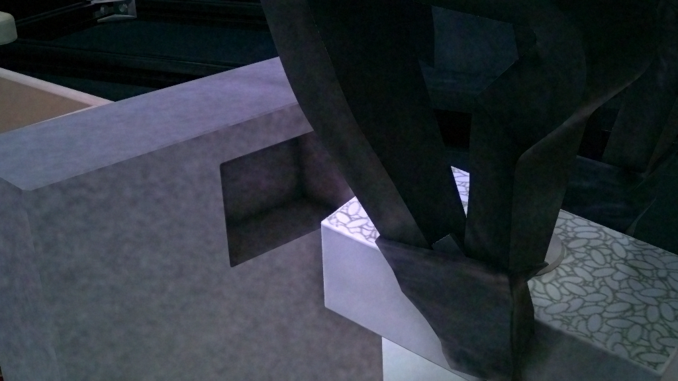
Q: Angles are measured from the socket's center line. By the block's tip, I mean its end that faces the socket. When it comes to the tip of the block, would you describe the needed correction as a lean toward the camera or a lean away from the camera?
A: Away
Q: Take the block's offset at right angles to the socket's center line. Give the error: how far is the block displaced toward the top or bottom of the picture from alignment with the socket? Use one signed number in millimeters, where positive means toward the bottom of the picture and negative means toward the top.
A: +1 mm
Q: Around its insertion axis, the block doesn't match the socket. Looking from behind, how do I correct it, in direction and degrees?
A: Clockwise by 7°
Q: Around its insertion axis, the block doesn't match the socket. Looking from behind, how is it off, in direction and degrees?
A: Counter-clockwise by 7°
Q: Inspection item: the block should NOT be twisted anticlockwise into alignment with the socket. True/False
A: True
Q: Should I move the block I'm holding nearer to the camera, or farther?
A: I should move it nearer.
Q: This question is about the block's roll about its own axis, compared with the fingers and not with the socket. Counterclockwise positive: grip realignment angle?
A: -7°
